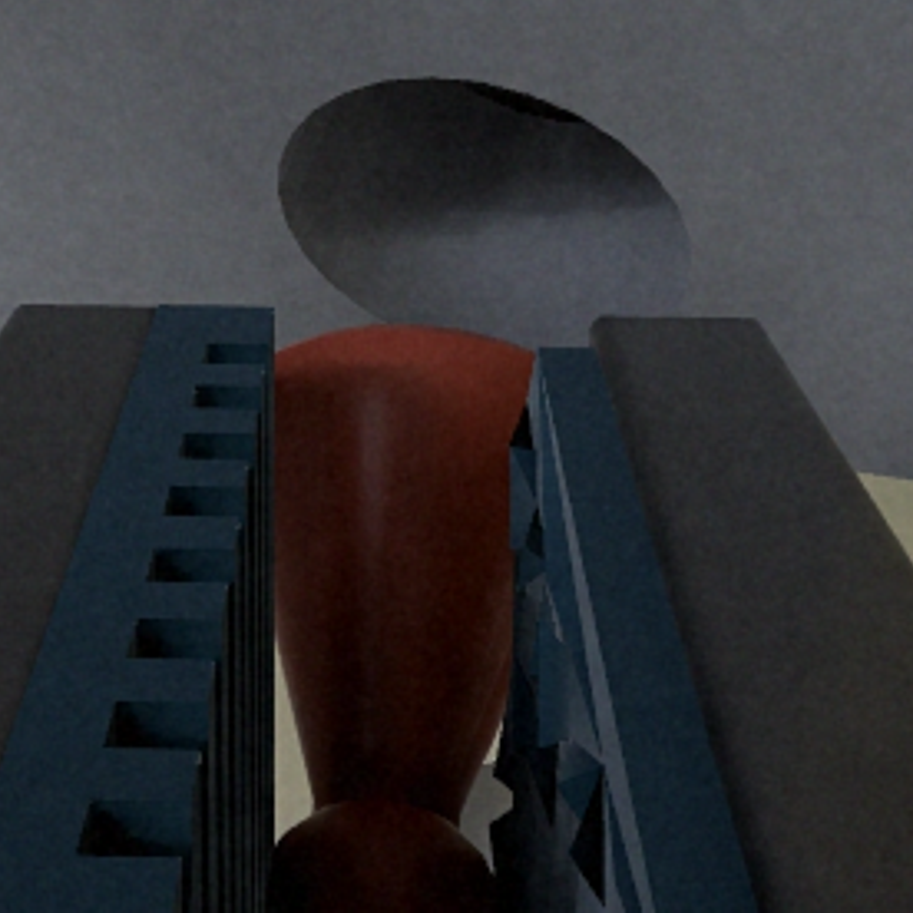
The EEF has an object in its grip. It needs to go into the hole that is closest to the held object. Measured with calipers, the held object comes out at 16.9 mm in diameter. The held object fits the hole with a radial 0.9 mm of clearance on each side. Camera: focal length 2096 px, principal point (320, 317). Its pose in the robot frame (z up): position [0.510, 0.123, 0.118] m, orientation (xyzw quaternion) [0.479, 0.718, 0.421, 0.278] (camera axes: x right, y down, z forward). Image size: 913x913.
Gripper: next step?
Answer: Swing the object's back end 11 degrees left, pivoting on its leading end. Move the object 1.6 mm towards the camera. Then guide it straight in.
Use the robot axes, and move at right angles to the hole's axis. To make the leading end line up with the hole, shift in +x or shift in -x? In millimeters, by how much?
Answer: -x, 1.4 mm
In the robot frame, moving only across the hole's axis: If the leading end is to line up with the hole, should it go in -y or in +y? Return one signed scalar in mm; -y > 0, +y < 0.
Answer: 0.7
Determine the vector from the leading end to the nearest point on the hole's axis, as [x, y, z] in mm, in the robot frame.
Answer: [-1.4, -0.7, -0.2]
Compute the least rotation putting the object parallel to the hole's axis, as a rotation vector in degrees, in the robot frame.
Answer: [11, 1, 0]
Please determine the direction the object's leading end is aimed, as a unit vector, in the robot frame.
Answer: [0.03, 0.13, -0.99]
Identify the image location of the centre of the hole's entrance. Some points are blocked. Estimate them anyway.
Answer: (480, 230)
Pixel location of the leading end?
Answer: (421, 428)
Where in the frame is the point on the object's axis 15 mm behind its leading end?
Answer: (390, 766)
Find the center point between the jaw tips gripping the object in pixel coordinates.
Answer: (380, 628)
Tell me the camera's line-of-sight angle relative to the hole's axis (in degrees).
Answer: 51 degrees
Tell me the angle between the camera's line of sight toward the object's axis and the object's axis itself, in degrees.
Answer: 59 degrees
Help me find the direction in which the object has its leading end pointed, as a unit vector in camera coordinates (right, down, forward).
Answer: [0.11, -0.83, 0.55]
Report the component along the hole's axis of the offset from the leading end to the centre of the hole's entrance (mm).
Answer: 9.8 mm
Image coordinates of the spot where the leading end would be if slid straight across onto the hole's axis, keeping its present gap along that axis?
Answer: (421, 407)
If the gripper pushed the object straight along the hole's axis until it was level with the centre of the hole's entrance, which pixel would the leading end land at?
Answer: (479, 253)
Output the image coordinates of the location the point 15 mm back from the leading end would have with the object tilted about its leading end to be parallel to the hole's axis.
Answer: (317, 744)
